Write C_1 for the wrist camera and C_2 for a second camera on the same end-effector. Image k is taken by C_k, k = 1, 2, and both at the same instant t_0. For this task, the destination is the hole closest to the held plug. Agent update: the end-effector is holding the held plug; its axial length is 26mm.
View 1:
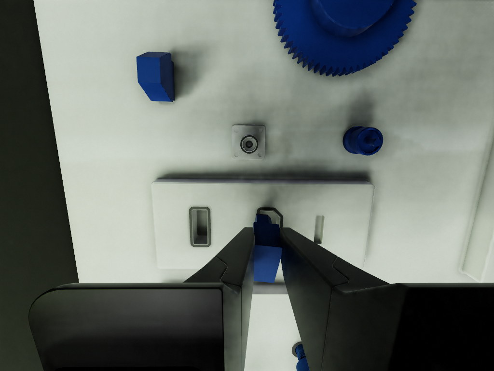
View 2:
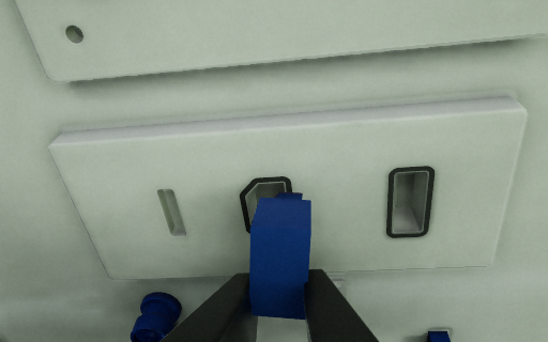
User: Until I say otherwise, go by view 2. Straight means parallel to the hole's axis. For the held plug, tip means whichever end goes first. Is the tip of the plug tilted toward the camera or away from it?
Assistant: away
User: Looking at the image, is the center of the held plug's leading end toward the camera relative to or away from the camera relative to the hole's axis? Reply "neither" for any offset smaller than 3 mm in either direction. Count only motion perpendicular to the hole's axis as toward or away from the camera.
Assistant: neither
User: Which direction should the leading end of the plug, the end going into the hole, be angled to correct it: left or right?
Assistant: left
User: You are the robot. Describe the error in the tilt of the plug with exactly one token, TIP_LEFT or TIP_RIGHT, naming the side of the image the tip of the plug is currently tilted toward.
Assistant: TIP_RIGHT
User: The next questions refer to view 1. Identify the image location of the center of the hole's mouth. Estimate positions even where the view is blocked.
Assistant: [269, 227]
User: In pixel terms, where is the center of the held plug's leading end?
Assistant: [261, 227]
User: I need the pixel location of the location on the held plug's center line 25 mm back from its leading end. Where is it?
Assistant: [264, 262]
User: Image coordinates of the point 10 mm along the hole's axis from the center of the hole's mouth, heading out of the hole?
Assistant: [271, 235]
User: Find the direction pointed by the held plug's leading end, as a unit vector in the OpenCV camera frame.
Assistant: [-0.01, -0.47, 0.88]
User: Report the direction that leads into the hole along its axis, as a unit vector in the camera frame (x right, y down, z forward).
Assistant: [-0.02, -0.23, 0.97]
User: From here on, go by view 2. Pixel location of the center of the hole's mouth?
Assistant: [269, 212]
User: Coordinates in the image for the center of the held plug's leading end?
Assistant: [286, 221]
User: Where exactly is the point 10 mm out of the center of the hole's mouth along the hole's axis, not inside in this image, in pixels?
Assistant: [266, 237]
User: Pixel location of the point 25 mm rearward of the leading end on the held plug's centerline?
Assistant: [279, 271]
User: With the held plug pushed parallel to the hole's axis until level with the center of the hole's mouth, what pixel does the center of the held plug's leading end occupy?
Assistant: [286, 215]
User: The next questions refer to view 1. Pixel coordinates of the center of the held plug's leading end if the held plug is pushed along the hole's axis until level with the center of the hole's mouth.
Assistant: [260, 225]
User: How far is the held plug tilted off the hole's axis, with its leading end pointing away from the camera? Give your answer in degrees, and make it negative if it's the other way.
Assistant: -14
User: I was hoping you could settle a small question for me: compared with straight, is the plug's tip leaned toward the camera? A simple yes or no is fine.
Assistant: Yes
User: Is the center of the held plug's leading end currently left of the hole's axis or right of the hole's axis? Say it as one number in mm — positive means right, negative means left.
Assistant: -4.1
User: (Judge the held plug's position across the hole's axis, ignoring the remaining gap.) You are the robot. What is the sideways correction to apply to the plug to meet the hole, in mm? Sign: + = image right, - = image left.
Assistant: +4.1 mm
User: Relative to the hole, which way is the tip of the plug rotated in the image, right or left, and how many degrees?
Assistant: Right, 4 degrees
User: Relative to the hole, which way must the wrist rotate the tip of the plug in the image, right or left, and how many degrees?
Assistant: Left, 4 degrees
